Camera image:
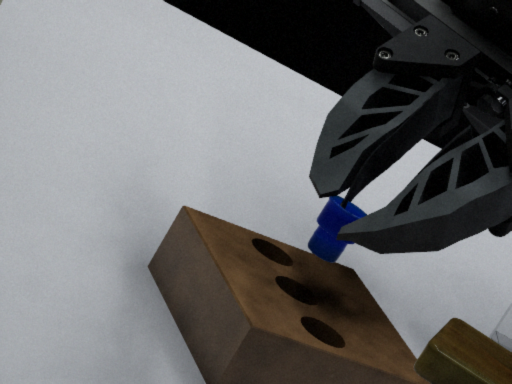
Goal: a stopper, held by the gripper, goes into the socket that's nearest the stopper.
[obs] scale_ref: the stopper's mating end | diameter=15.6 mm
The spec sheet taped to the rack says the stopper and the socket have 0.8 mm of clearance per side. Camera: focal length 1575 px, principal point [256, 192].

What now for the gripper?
Tilt the stopper's rear end 3° nearer to the camera, pivoting on its leading end. Shift the stopper 0.9 mm nearer to the camera. Then push it straight in.
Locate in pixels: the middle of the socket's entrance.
[296, 290]
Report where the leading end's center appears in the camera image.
[320, 254]
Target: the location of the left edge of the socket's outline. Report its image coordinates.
[275, 277]
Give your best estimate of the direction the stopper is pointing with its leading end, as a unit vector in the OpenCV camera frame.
[-0.52, 0.82, 0.23]
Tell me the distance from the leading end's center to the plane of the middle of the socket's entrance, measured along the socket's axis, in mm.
15.2 mm
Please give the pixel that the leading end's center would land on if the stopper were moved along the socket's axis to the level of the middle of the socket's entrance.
[298, 290]
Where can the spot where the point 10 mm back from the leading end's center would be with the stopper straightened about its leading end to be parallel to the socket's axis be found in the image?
[334, 231]
